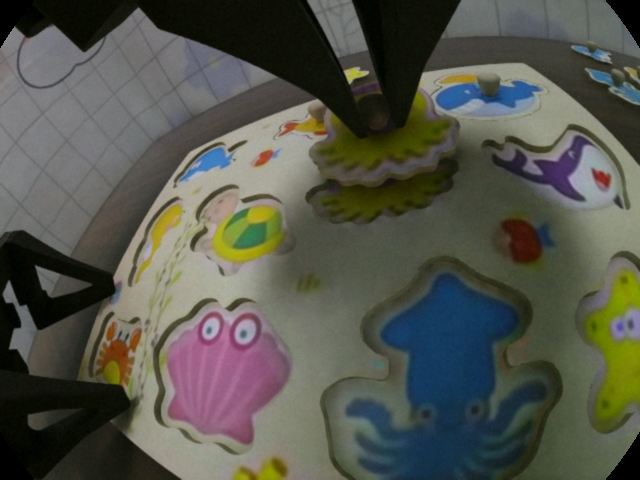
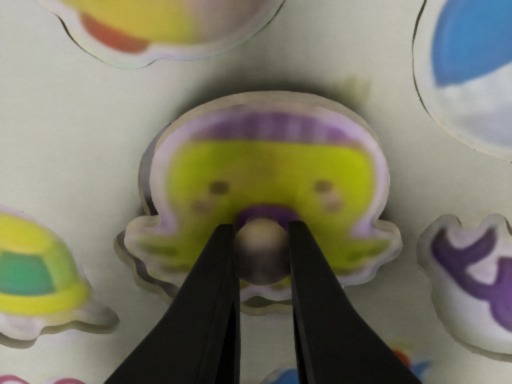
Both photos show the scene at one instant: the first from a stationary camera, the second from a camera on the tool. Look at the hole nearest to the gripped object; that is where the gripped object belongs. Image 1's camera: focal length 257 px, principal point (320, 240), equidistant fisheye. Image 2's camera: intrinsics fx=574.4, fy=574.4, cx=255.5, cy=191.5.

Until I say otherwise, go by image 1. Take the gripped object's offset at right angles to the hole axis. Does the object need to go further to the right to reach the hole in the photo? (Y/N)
N

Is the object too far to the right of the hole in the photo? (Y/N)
Y

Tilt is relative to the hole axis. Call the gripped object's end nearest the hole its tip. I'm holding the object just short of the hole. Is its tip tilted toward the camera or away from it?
Away from the camera.

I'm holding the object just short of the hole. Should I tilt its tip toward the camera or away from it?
Toward the camera.

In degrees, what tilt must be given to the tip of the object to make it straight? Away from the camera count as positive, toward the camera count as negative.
-15°

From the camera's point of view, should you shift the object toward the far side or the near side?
The near side

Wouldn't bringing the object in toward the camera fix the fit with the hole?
Yes

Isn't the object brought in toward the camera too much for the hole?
No
